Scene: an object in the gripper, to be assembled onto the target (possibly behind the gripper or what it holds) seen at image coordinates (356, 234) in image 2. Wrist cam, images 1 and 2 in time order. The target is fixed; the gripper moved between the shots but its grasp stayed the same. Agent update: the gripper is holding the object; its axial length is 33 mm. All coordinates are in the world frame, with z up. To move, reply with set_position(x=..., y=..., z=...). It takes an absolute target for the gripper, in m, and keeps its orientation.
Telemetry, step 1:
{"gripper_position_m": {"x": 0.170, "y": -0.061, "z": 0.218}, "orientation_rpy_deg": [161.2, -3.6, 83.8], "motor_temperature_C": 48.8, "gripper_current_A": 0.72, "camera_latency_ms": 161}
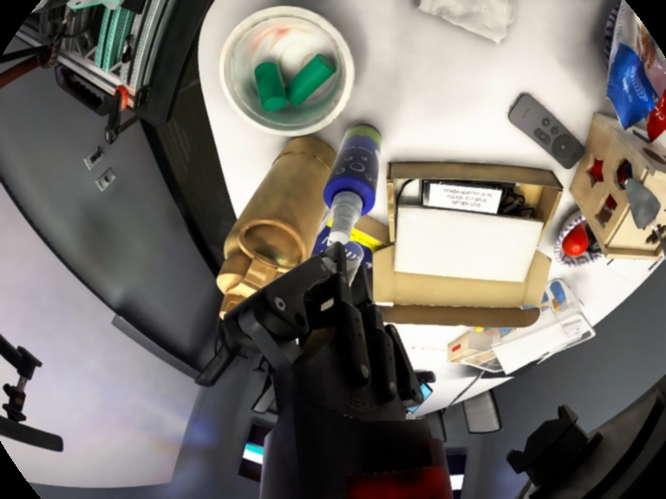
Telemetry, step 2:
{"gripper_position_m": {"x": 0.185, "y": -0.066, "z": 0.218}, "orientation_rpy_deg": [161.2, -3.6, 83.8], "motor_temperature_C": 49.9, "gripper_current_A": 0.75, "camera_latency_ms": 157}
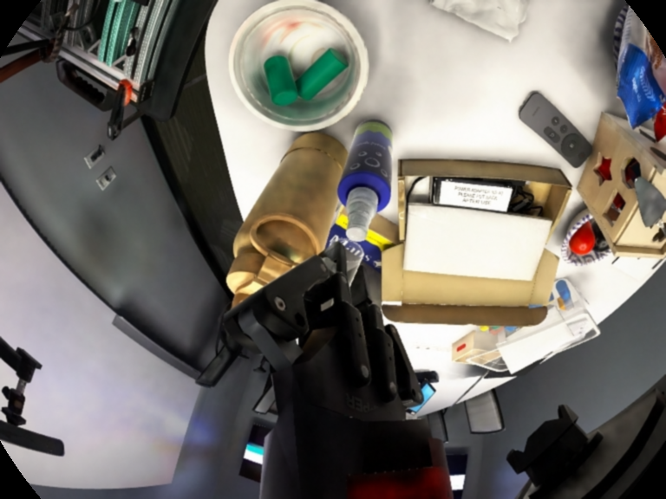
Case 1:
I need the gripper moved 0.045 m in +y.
set_position(x=0.185, y=-0.021, z=0.218)
